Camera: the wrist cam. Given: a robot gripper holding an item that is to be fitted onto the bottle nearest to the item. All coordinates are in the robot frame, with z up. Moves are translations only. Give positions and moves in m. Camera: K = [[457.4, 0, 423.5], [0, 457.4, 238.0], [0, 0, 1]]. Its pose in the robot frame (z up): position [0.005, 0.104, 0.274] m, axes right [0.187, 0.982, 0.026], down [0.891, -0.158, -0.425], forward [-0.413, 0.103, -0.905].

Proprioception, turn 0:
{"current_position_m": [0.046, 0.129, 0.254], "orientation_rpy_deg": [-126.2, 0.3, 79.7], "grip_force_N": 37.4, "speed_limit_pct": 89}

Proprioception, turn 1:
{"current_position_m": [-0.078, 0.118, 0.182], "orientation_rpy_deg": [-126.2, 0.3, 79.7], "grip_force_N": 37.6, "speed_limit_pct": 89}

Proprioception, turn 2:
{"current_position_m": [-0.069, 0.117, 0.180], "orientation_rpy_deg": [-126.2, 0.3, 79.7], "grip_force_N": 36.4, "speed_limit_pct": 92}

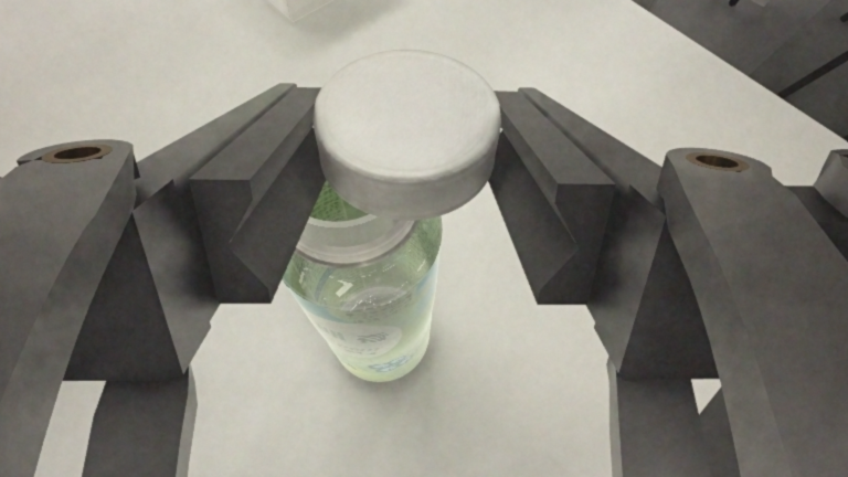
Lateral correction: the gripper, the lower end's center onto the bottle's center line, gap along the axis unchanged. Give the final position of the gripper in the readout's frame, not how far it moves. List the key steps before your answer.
Now at [-0.069, 0.117, 0.180]
Move by [-0.003, -0.016, 0.000]
x: -0.069 - 0.003 = -0.072
y: 0.117 - 0.016 = 0.101
z: 0.180 + 0.000 = 0.180
Final answer: [-0.072, 0.101, 0.180]
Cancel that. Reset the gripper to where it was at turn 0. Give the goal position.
[0.046, 0.129, 0.254]
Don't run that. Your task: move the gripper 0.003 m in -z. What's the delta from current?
[0.000, 0.000, -0.003]
